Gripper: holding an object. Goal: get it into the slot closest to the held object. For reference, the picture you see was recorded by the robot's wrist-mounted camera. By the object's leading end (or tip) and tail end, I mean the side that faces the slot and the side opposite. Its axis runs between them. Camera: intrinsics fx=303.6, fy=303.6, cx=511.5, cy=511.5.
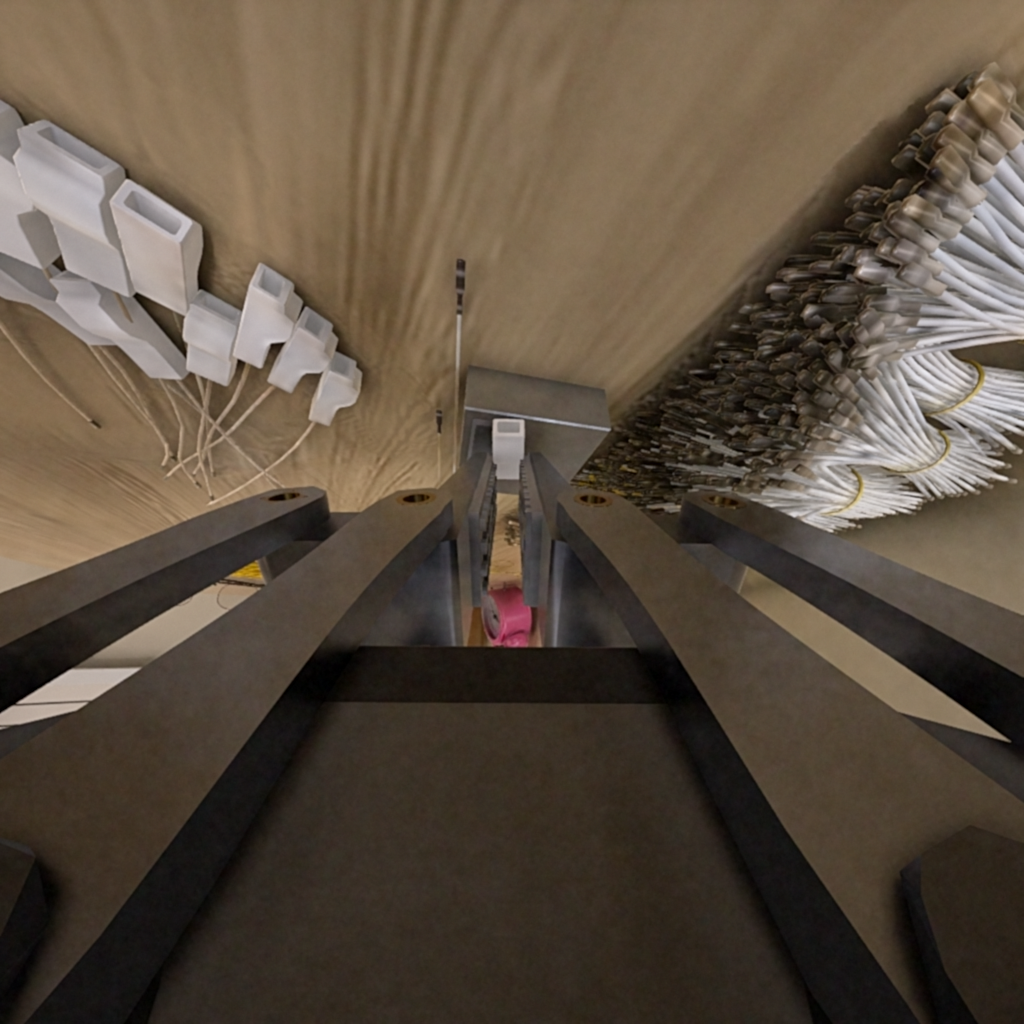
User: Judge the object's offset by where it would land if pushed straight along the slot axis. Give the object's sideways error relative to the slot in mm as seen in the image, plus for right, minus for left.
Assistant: +6.9 mm
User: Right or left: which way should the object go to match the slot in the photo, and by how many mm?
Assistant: Left, 6.9 mm
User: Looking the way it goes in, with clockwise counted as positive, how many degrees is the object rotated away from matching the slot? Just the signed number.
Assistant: -11
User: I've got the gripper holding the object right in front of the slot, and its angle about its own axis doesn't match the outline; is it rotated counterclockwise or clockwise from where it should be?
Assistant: It's rotated 11° counterclockwise from where it should be.
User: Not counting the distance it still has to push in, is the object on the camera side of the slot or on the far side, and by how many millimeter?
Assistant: On the camera side, 10.5 mm.
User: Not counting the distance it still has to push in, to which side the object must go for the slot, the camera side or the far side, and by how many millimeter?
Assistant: To the far side, 10.5 mm.
